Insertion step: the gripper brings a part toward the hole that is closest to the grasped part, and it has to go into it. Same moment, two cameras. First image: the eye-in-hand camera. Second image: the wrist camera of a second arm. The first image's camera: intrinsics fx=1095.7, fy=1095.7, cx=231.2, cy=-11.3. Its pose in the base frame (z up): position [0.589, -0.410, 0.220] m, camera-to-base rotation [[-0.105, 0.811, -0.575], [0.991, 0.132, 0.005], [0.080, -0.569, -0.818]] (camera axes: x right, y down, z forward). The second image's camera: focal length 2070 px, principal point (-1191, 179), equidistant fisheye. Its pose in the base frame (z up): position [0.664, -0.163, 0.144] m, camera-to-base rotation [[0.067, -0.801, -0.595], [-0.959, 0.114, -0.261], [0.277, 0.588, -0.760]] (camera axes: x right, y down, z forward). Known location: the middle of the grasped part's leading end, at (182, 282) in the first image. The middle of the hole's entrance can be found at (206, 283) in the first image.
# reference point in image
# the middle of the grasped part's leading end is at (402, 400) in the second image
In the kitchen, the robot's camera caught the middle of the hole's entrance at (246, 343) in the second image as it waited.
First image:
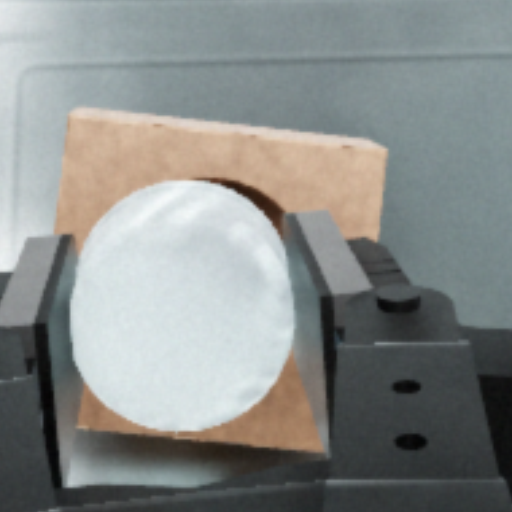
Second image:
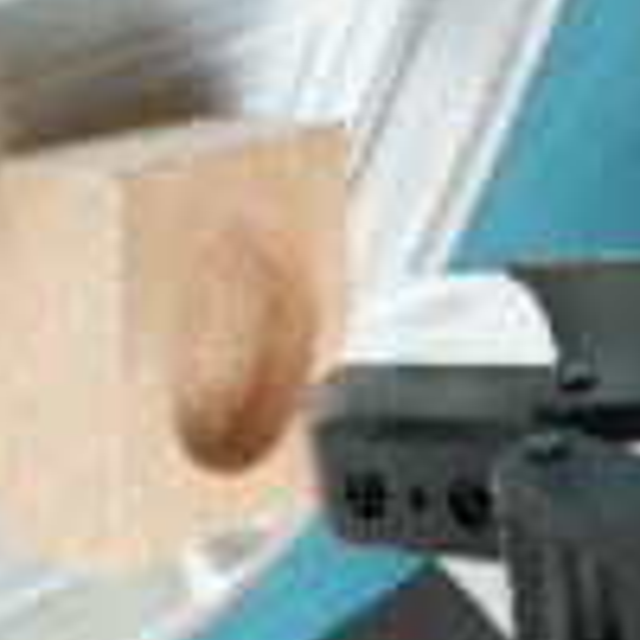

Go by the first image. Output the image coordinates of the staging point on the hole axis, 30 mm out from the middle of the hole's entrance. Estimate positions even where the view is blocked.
(211, 329)
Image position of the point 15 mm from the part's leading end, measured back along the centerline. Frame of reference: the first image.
(186, 321)
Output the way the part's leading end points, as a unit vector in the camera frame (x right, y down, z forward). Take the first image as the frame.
[-0.07, -0.10, 0.99]
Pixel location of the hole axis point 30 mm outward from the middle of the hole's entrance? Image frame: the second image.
(419, 373)
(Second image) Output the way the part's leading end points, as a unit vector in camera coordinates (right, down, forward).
[-0.18, 0.06, 0.98]
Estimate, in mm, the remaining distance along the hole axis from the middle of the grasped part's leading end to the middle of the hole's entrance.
24.4 mm
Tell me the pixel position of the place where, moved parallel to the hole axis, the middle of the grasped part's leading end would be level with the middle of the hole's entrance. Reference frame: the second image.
(264, 373)
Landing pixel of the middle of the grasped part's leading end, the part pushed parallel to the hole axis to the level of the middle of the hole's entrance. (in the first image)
(182, 250)
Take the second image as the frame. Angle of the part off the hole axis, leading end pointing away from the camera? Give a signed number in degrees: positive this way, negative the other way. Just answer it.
4.7
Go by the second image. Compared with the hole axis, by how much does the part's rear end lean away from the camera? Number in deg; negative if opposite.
-4.7
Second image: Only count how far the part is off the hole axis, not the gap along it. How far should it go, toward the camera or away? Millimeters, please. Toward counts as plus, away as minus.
+6.0 mm
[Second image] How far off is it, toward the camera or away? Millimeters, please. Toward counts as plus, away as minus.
-6.0 mm
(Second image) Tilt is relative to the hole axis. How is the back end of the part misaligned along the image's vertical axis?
Tilted up
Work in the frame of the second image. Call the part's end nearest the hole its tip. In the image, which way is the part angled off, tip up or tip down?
Tip down
